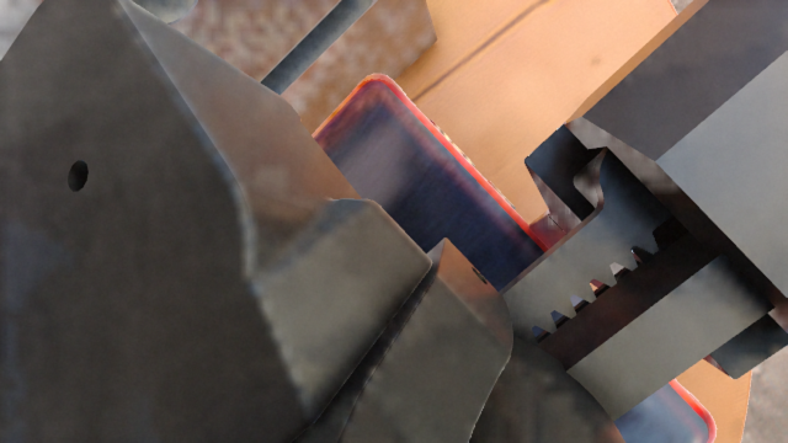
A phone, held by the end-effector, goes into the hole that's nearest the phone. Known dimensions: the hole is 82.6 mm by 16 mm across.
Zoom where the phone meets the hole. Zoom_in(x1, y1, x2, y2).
zoom_in(160, 0, 450, 290)
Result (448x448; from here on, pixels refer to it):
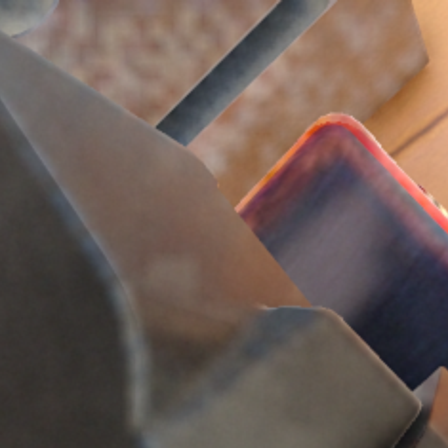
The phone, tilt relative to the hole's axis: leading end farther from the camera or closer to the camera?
farther
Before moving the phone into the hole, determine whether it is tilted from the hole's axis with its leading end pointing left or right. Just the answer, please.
left
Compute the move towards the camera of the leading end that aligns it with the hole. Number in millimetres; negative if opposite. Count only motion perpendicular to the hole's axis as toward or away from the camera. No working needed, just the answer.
16
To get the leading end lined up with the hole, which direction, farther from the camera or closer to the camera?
closer
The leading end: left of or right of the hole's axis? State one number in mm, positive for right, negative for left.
-9
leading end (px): (234, 214)
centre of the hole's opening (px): (197, 111)
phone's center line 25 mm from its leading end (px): (295, 283)
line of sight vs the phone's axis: 66°
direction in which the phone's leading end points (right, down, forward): [-0.65, -0.74, 0.15]
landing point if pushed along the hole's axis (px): (190, 158)
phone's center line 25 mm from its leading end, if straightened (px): (293, 287)
